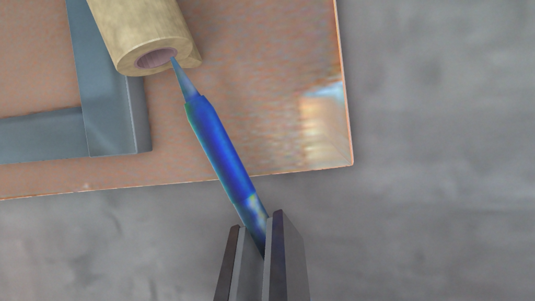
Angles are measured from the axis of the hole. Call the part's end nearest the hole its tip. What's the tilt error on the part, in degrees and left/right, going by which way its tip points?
4.4° left
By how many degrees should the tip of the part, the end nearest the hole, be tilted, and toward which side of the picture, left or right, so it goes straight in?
4.4° to the right
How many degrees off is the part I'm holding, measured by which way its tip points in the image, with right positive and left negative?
-4.4°
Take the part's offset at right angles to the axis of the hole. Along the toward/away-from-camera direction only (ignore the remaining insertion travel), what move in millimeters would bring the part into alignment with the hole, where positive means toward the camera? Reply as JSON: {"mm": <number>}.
{"mm": -2.4}
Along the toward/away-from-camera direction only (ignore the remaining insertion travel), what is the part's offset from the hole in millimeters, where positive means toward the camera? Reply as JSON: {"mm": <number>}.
{"mm": 2.4}
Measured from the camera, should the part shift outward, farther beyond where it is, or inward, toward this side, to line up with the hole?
Outward
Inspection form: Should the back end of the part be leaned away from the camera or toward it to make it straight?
The back end should be leaned 7.1° toward the camera.
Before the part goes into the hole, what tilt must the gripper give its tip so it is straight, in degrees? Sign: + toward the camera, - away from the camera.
-7.1°
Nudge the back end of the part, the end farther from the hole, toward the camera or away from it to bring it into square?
Toward the camera
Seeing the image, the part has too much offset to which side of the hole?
The right
